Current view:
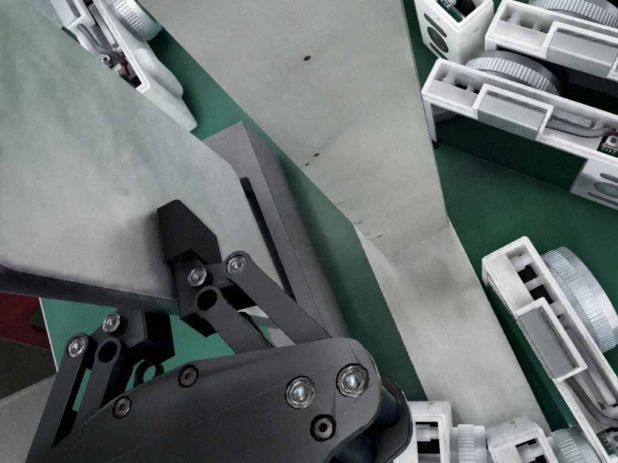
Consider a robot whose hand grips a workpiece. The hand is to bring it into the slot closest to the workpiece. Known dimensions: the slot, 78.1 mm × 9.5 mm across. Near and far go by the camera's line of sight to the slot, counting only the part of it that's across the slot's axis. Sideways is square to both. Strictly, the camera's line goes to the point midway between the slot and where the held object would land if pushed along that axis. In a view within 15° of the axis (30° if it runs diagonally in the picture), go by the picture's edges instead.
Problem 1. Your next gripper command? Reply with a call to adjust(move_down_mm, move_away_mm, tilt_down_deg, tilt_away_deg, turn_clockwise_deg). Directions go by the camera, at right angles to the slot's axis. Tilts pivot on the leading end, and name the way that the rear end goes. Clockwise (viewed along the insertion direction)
adjust(0.0, 3.5, 0, 1, 1)
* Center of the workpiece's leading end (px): (256, 245)
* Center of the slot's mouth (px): (266, 250)
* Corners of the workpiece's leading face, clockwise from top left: (221, 182), (237, 174), (294, 314), (277, 322)
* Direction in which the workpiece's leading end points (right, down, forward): [0.25, 0.20, 0.95]
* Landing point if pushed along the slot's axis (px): (272, 253)
